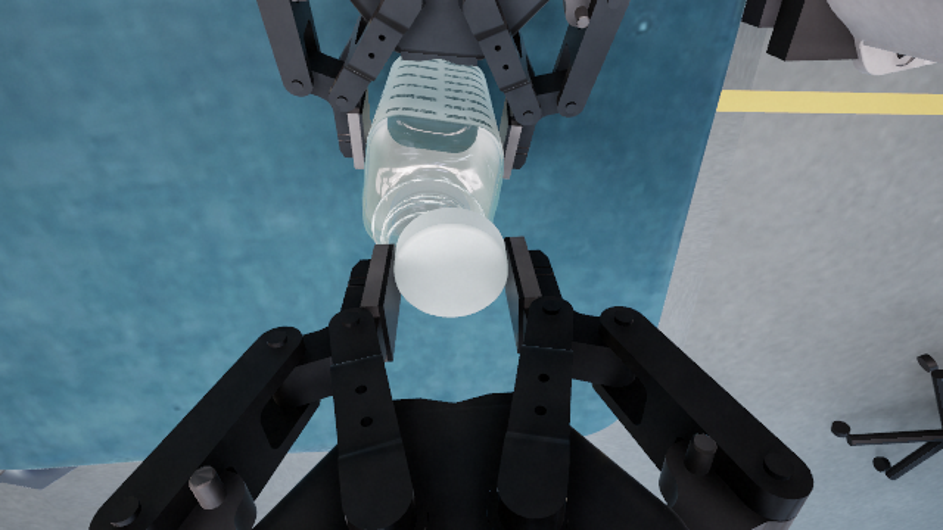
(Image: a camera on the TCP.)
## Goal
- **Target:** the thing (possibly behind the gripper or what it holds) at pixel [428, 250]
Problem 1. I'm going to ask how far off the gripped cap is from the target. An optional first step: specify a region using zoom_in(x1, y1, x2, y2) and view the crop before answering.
zoom_in(350, 100, 570, 320)
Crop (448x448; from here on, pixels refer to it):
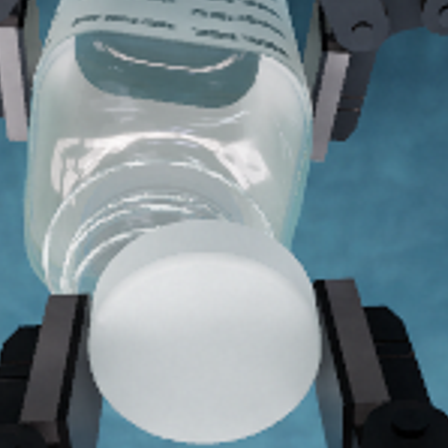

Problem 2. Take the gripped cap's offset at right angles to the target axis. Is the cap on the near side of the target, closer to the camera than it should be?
Yes

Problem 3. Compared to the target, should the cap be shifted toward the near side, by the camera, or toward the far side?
Toward the far side, 1.0 mm.

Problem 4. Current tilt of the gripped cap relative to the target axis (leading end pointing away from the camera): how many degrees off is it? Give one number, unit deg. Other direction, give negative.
1
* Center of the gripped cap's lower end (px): (204, 318)
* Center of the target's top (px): (159, 307)
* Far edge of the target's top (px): (160, 379)
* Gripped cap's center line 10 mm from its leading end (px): (205, 351)
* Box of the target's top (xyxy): [69, 228, 249, 378]
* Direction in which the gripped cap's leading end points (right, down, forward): [-0.05, -0.57, 0.82]
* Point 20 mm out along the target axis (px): (157, 375)
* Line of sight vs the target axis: 34°
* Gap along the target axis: 0.0050 m
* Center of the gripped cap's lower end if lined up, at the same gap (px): (159, 322)
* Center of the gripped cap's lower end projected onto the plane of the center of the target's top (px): (204, 302)
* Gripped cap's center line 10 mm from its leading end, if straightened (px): (205, 352)
